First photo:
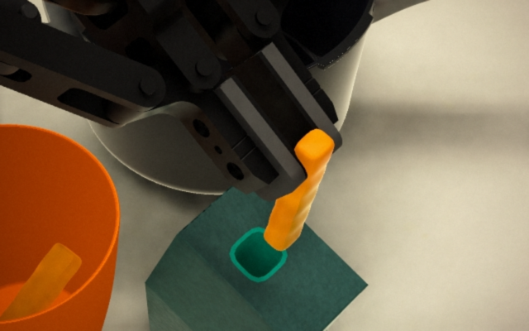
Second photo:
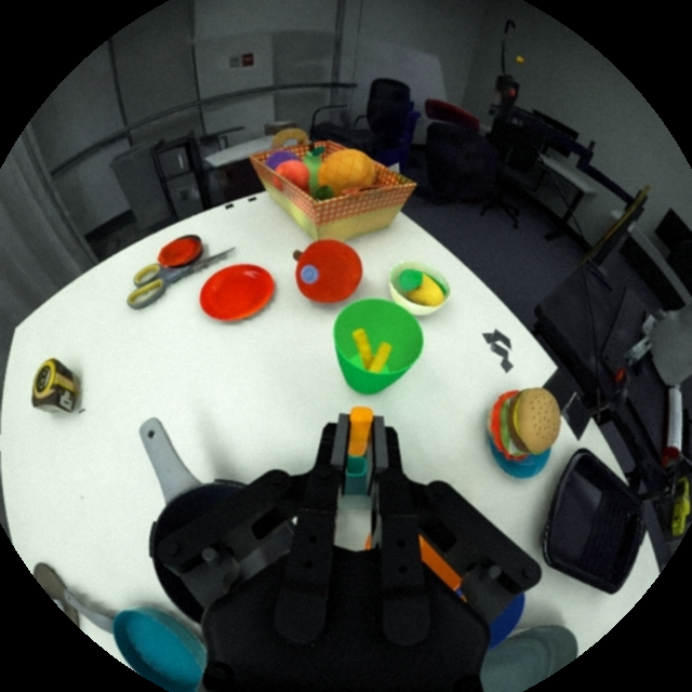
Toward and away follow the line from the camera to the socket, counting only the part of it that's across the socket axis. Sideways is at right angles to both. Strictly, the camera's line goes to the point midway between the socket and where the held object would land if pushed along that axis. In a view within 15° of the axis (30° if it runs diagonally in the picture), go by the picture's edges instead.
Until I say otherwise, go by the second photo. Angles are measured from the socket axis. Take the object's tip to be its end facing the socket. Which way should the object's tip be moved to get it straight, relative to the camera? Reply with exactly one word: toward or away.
toward
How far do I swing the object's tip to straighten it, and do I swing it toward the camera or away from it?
9°, toward the camera
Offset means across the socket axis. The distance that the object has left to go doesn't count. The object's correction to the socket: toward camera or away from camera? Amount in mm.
Toward camera, 2.3 mm.
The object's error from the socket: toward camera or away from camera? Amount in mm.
Away from camera, 2.3 mm.
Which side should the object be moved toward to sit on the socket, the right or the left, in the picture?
left
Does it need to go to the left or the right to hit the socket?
left
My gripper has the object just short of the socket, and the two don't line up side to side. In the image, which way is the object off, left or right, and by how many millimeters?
Right, 2.0 mm
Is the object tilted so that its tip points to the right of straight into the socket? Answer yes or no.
no
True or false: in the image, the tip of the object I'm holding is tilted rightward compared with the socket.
False
